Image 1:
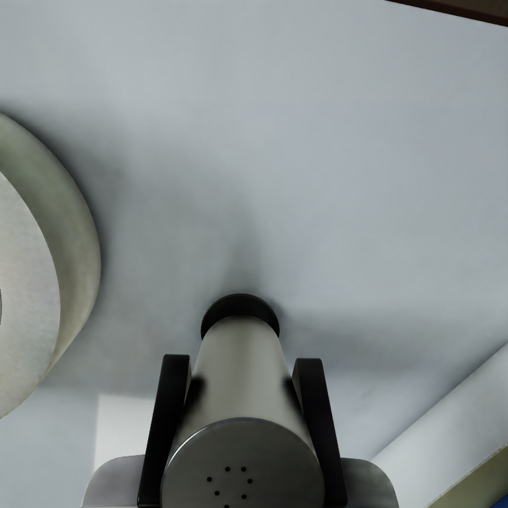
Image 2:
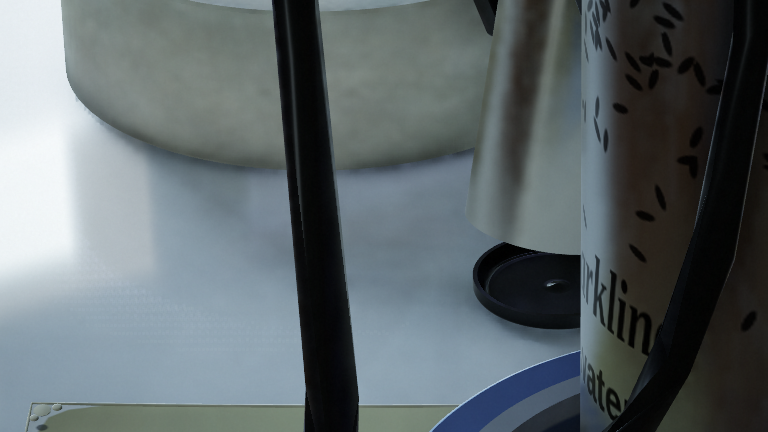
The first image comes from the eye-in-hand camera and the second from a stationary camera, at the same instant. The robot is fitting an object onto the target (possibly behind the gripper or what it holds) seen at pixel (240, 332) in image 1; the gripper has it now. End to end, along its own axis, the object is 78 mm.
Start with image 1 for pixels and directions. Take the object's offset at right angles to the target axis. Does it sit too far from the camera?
Yes.
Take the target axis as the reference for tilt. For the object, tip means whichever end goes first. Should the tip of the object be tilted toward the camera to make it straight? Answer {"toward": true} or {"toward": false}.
{"toward": true}
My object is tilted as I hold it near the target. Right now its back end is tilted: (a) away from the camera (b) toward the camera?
b
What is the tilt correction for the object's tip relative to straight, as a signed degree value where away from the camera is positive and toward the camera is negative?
-12°
